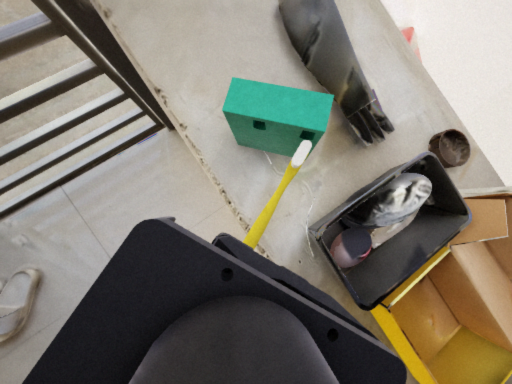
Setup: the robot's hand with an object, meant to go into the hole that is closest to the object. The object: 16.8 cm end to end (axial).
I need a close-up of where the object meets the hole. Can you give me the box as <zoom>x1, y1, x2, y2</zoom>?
<zoom>250, 110, 350, 210</zoom>
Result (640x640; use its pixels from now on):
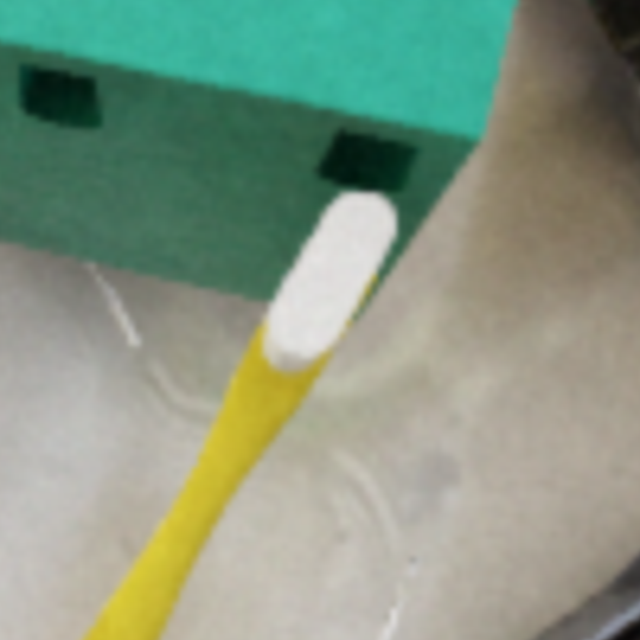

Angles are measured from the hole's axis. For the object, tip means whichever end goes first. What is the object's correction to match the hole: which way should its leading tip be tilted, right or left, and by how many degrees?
Left, 14.2 degrees

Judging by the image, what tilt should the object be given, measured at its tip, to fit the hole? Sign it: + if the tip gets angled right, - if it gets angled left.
-14.2°

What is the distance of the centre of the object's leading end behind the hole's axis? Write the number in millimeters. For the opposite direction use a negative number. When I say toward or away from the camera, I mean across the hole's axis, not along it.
2

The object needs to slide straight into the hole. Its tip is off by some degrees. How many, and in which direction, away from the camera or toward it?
8.7 degrees, away from the camera.

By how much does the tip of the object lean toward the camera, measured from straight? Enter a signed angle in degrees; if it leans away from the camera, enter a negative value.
-8.7°
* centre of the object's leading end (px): (366, 216)
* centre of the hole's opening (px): (367, 164)
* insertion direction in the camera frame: [0.27, -0.96, 0.11]
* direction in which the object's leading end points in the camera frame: [0.52, -0.84, 0.19]
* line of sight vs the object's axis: 55.7 deg
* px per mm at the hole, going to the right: 6.5
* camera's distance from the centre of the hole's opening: 17.6 cm
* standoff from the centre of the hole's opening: 8 mm
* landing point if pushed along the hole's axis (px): (377, 172)
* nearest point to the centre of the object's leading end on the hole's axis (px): (356, 208)
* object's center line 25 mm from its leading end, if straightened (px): (330, 363)
